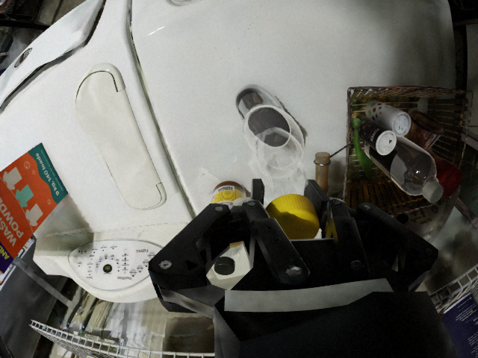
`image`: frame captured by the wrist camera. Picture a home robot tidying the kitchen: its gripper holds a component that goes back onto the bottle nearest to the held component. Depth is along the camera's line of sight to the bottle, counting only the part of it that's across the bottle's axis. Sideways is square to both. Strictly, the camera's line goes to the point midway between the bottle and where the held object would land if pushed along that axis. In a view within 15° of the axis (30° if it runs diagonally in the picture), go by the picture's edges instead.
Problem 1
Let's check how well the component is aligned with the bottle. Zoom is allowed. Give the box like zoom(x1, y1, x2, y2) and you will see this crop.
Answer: zoom(210, 120, 340, 250)
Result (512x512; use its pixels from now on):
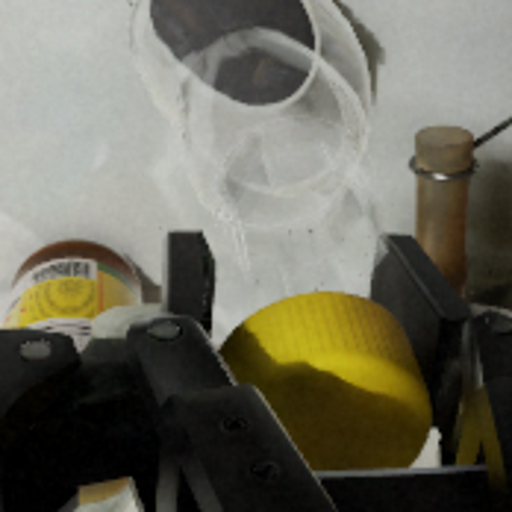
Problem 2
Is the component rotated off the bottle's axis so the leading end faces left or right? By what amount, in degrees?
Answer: Right, 0.5°
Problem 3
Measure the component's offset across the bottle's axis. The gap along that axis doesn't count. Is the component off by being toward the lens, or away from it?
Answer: Away from the lens, 12 mm.
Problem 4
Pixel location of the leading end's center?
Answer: (311, 374)
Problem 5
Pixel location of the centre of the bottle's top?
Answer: (313, 243)
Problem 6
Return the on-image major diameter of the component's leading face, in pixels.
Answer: 204 px
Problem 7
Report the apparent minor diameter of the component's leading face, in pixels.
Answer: 151 px
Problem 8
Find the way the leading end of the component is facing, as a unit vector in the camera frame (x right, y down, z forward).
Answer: [0.01, -0.51, 0.86]
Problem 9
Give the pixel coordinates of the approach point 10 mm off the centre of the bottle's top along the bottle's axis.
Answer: (324, 274)
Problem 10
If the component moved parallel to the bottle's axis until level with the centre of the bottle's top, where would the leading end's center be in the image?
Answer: (291, 304)
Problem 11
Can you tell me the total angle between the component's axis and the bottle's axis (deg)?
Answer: 0.7°
